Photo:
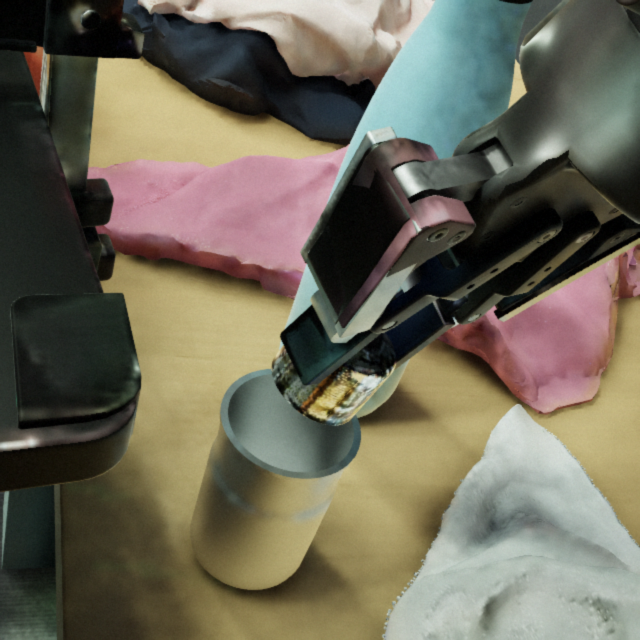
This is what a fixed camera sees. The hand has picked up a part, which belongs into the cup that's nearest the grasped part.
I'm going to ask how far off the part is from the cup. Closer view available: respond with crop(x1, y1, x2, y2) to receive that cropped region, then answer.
crop(170, 330, 430, 590)
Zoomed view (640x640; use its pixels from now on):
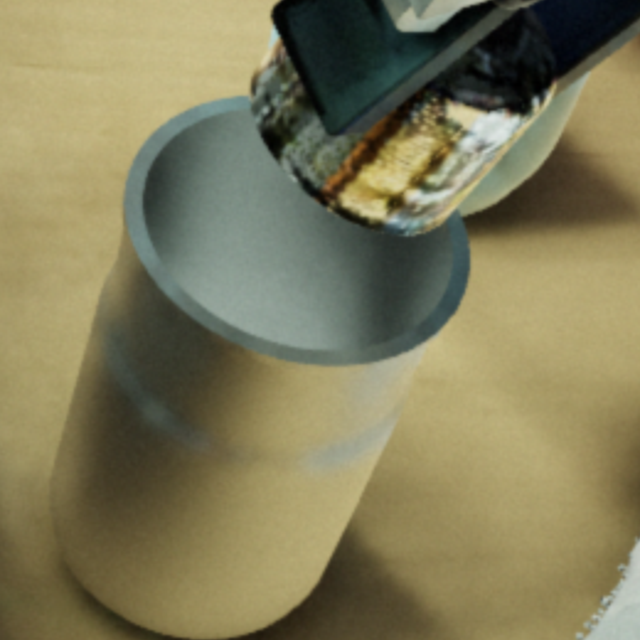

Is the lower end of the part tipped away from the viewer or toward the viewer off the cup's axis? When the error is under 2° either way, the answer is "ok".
toward

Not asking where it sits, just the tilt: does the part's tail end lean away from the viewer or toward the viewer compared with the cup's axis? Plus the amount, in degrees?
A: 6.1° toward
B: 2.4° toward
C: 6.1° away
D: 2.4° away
C

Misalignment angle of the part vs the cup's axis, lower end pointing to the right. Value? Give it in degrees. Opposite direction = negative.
-14.8

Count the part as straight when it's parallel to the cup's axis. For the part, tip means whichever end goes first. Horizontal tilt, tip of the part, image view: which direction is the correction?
Right

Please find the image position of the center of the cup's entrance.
(299, 225)

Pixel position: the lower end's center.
(352, 140)

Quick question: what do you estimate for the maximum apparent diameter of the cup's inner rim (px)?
320 px

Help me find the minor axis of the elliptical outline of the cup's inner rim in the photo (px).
229 px

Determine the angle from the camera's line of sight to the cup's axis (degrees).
44.5°

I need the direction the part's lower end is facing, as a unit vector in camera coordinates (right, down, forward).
[-0.52, 0.67, 0.53]

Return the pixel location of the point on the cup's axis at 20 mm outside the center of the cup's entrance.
(330, 140)

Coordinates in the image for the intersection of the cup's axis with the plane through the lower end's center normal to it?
(335, 128)

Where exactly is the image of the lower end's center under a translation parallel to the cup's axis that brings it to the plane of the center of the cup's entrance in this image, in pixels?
(315, 237)
